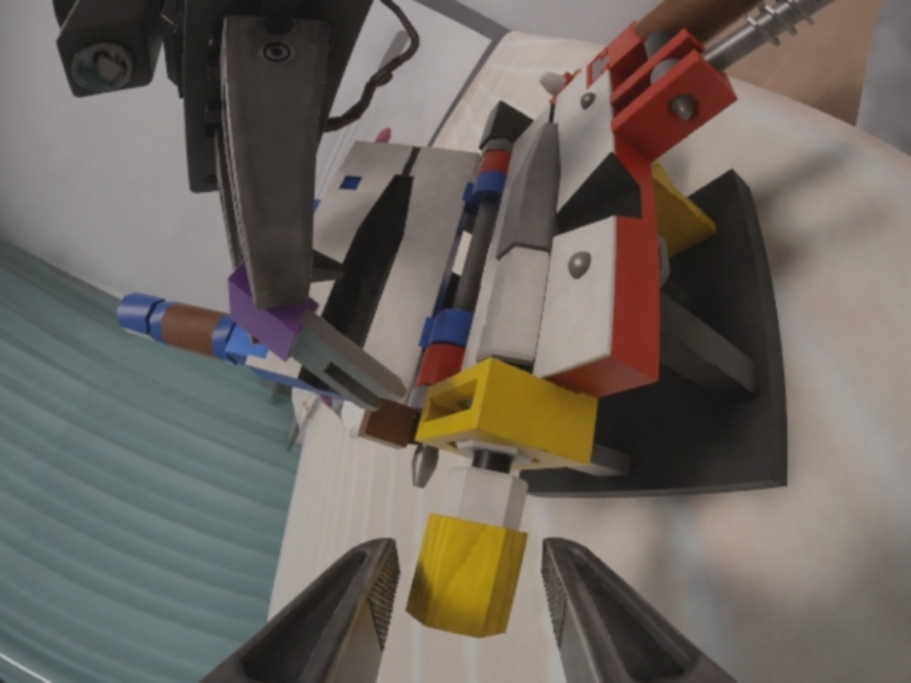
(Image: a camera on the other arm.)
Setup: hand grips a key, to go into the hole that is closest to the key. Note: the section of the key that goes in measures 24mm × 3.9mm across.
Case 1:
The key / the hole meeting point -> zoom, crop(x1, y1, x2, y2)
crop(80, 40, 560, 520)
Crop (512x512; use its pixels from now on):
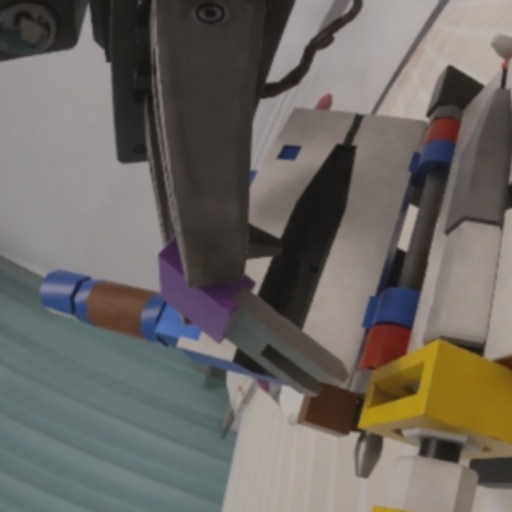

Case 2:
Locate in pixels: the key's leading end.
(330, 387)

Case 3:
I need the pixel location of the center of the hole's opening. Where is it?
(393, 387)

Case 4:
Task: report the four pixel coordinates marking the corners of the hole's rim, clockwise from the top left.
(374, 382), (424, 361), (417, 393), (367, 408)

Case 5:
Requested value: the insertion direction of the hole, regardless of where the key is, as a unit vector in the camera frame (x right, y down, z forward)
[0.87, 0.37, 0.33]

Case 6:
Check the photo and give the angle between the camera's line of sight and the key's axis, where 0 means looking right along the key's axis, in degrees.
80

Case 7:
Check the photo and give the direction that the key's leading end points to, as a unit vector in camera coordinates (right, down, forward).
[0.77, 0.60, 0.21]

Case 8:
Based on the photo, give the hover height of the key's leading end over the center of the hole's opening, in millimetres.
11.8

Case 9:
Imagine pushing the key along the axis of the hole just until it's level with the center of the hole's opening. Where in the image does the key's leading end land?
(379, 405)

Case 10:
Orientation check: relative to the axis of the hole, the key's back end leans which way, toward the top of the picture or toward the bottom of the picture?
Up

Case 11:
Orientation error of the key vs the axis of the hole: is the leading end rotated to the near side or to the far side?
Near side

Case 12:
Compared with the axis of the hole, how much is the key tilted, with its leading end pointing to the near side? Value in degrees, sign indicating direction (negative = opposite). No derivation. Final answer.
4

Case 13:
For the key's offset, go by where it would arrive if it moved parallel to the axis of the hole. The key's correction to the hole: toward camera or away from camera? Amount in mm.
Toward camera, 4.2 mm.

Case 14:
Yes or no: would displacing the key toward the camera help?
Yes
